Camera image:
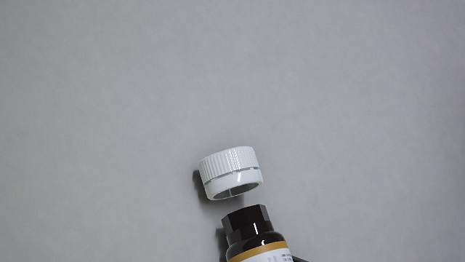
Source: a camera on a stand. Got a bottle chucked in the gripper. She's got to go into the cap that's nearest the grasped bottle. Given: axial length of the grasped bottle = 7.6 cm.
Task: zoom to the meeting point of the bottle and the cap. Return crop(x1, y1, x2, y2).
crop(160, 142, 280, 262)
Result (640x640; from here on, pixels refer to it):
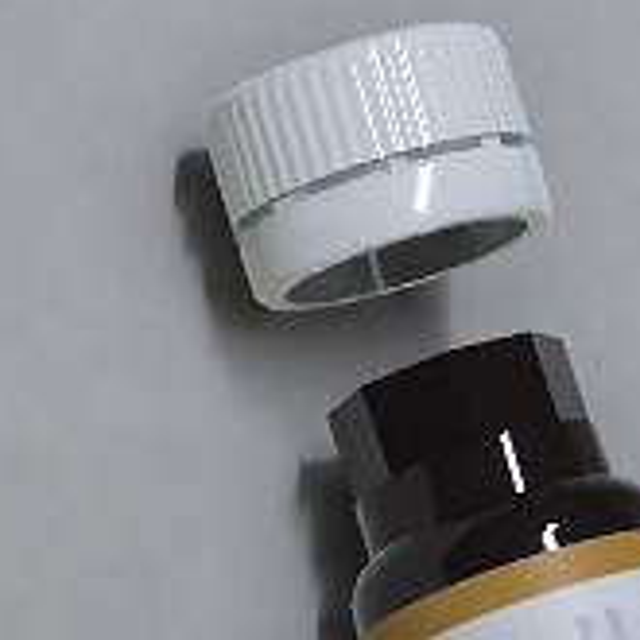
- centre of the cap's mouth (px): [406, 261]
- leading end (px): [443, 376]
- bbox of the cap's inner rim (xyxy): [285, 217, 528, 304]
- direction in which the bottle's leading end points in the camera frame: [-0.32, -0.92, 0.23]
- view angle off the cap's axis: 80°
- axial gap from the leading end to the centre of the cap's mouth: 8.9 mm
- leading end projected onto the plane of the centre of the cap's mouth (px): [407, 260]

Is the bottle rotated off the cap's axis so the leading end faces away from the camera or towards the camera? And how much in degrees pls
away, 1°

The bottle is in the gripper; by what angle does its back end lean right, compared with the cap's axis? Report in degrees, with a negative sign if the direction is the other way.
2

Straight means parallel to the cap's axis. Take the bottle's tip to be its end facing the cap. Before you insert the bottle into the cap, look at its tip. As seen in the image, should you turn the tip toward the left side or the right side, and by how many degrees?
The right side, 2 degrees
